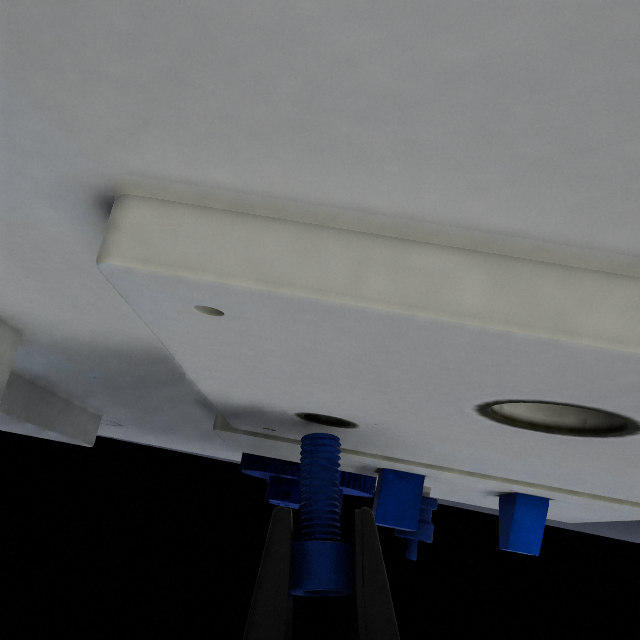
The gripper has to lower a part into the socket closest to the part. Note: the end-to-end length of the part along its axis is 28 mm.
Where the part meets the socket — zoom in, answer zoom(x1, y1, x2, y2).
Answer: zoom(220, 350, 500, 630)
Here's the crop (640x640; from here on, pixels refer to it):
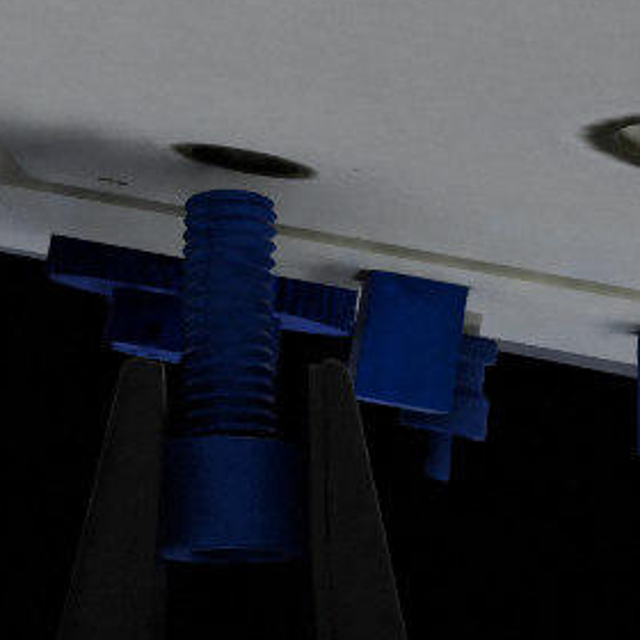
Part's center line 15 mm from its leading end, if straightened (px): (197, 383)
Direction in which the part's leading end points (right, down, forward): [0.00, -0.88, 0.47]
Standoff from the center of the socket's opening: 3 mm
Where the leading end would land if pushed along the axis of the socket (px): (237, 164)
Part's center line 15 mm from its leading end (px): (231, 382)
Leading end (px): (230, 203)
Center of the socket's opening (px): (244, 161)
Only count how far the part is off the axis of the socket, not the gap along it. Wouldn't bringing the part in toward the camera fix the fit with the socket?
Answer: Yes
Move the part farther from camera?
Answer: No
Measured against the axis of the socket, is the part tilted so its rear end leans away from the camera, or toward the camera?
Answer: Toward
